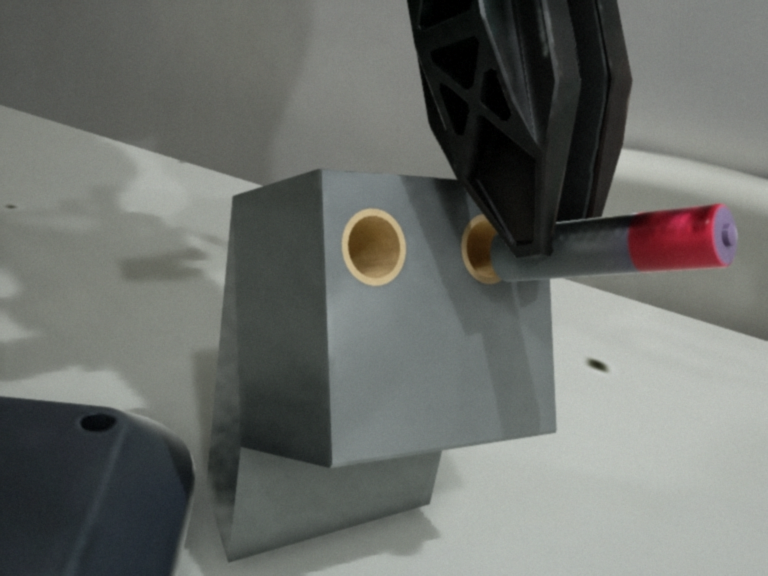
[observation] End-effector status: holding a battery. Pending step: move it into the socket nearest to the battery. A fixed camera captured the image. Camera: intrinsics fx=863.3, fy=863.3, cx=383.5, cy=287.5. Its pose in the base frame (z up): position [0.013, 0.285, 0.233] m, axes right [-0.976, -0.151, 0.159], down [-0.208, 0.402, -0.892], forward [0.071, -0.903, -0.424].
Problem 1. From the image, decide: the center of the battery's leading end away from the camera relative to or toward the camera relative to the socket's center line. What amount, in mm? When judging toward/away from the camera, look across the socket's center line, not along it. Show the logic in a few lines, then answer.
Leading end at (503, 255), socket at (488, 248)
Gap along the axis ≈ 4.3 mm
Pushed straight in, it lands at (488, 257)
Its miss has a component of 1.2 px toward the camera
Scale that way ≈ 3.78 px/mm
Offset = 1.2 / 3.78 = 0.3 mm
So: toward, 0.3 mm
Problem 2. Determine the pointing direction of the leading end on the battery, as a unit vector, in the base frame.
[0.75, -0.49, -0.45]
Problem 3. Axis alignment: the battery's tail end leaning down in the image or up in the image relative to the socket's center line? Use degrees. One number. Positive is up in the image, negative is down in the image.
-1
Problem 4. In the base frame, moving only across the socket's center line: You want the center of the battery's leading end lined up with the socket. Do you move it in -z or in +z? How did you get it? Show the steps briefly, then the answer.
Move down in the image ≈ -1.6 mm, along [-0.32, 0.36, -0.88]
Move away from the camera ≈ 0.3 mm, along [-0.73, -0.68, -0.01]
z: -1.6 × -0.88 + 0.3 × -0.01 = 1.4 mm
So: +z
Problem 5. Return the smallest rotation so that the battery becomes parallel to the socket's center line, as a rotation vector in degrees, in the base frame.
[-3, 5, -10]
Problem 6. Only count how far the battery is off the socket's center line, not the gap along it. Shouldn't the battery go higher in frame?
Yes
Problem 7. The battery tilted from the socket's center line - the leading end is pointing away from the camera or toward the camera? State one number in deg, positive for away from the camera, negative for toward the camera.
-12
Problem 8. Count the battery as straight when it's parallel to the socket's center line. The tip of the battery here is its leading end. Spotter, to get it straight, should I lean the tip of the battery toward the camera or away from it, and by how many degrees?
Away from the camera, 12°
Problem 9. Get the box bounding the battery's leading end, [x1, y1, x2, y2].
[487, 228, 518, 281]
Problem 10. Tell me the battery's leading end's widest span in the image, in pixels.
53 px
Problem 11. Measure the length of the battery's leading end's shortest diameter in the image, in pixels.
31 px
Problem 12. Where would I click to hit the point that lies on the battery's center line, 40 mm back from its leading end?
(705, 237)
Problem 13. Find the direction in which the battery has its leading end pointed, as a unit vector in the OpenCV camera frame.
[-0.73, 0.05, 0.69]
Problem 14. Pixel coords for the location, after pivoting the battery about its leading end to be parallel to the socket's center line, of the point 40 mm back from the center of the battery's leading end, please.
(678, 235)
